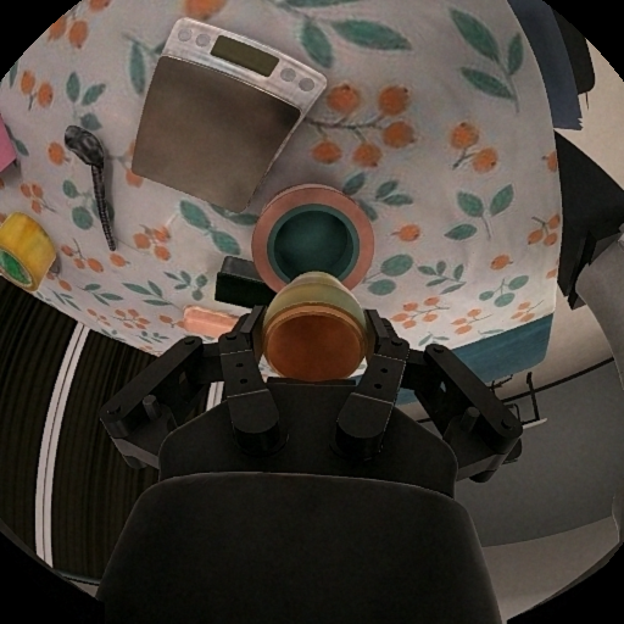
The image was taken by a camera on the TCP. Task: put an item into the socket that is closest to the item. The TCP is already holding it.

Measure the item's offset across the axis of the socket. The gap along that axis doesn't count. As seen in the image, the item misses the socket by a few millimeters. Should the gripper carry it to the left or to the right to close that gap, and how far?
To the right, 4.0 mm

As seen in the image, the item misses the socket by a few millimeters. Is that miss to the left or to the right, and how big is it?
To the left, 4.0 mm

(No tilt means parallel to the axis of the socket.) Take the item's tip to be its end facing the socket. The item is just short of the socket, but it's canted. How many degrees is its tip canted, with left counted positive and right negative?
-5.3°

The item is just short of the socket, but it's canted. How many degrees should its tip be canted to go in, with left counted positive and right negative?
+5.3°

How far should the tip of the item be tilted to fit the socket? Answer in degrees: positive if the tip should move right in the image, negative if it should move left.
-5.3°

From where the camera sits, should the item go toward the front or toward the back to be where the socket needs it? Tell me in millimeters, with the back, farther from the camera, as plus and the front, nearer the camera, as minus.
-24.5 mm

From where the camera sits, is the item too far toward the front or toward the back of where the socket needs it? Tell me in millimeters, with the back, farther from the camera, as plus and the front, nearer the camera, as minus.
+24.5 mm

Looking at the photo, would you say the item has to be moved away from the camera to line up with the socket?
No
